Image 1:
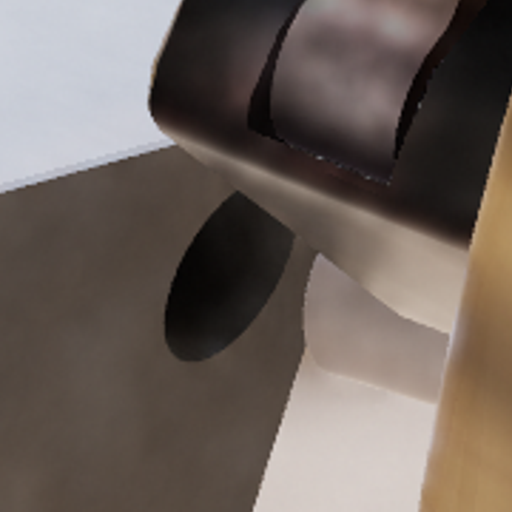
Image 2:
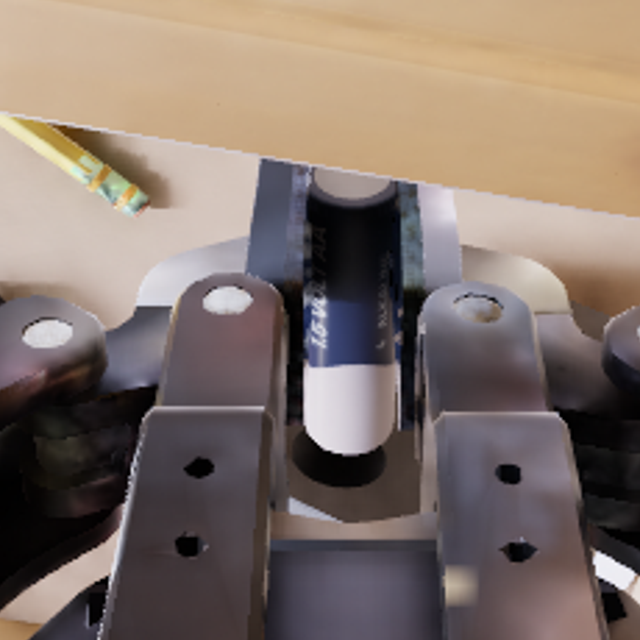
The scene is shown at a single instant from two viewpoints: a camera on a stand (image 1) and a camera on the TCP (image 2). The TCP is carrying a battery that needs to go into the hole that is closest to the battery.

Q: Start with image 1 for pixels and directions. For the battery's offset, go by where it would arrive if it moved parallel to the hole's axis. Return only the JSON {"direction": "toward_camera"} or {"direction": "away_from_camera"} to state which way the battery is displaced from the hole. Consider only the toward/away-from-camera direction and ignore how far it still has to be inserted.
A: {"direction": "toward_camera"}

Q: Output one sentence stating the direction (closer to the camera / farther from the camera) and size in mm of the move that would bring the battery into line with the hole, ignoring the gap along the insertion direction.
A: Move it 5.2 mm farther from the camera.

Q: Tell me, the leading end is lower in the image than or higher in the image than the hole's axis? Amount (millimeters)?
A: 3.4 mm higher

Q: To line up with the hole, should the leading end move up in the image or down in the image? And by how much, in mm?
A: 3.4 mm down

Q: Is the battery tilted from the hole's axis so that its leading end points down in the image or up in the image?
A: down
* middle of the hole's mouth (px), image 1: [231, 269]
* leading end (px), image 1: [337, 281]
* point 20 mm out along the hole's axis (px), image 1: [427, 385]
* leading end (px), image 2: [349, 427]
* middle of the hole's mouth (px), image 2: [338, 454]
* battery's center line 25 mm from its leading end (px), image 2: [350, 313]
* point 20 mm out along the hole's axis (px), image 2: [356, 360]
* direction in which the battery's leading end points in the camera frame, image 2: [-0.01, 0.75, 0.66]
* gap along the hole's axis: 11.2 mm
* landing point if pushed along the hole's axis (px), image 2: [339, 479]
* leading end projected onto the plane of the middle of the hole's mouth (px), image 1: [226, 217]

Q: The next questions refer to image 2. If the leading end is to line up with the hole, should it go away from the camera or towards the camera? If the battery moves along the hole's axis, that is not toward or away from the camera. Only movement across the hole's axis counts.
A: away

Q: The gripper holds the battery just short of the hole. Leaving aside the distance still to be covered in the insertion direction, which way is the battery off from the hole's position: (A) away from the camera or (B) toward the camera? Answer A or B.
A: B

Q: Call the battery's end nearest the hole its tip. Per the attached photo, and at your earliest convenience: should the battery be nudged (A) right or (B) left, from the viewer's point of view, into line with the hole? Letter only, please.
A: B

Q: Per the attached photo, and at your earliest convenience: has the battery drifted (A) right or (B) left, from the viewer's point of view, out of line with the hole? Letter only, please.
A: A
